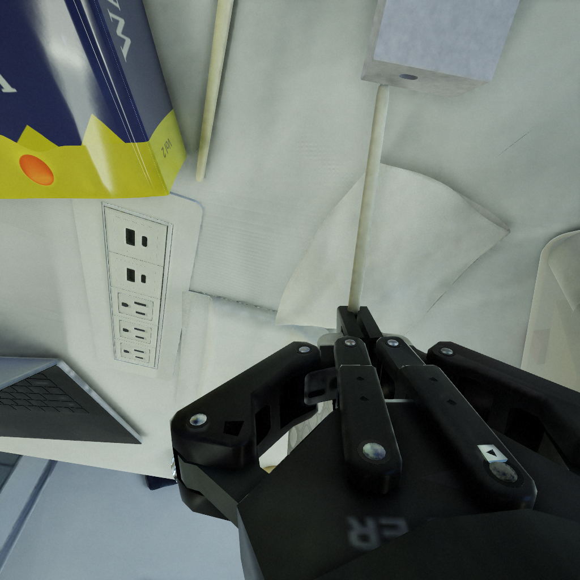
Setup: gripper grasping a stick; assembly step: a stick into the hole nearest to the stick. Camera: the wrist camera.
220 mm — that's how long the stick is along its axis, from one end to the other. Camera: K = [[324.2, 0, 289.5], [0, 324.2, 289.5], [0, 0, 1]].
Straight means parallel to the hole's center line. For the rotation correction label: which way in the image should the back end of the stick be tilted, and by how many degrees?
Left, 7.1°

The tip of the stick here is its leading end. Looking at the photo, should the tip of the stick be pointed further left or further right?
It should be pointed further right.

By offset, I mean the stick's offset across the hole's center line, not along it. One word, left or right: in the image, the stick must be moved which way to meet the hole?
right

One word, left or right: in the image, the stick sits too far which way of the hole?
left

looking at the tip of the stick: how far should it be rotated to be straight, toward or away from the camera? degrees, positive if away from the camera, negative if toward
+14.4°

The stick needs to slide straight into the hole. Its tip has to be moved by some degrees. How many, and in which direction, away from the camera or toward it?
14.4 degrees, away from the camera.

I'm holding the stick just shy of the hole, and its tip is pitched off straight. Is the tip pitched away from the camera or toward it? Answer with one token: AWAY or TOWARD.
TOWARD
